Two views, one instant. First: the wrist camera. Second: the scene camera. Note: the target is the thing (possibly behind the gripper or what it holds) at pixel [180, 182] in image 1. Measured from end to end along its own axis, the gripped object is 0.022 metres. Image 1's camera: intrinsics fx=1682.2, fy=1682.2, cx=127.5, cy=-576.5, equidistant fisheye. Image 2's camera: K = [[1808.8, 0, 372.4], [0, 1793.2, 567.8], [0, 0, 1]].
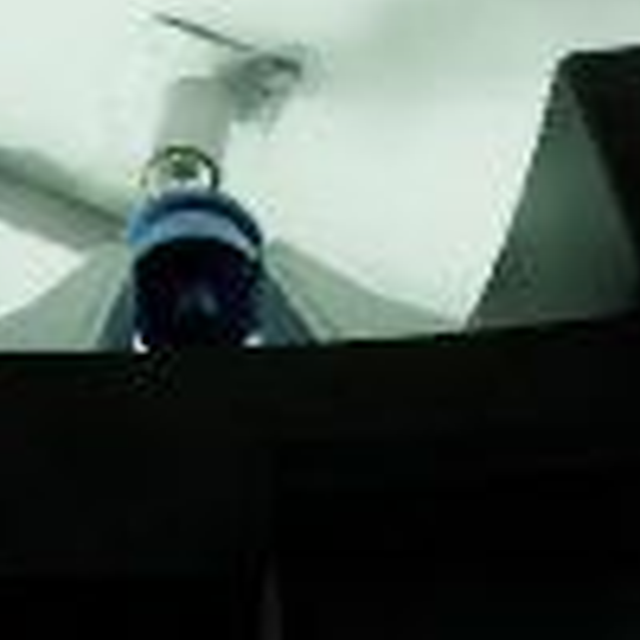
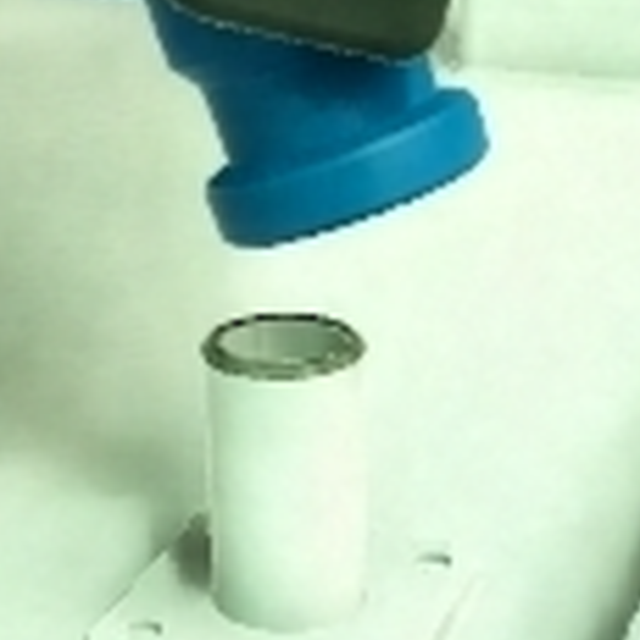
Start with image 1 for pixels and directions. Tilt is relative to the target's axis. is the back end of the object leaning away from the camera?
no
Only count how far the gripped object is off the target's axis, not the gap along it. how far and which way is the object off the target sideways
2.7 mm right
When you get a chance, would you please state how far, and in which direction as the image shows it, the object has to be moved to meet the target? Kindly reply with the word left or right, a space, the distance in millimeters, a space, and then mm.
left 2.7 mm
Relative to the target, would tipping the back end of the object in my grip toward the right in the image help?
No
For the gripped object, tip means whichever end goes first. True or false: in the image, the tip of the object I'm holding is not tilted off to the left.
False
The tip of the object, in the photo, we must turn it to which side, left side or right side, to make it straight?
right
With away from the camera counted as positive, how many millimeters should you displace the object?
-3.6 mm
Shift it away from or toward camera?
Toward
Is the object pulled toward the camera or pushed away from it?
pushed
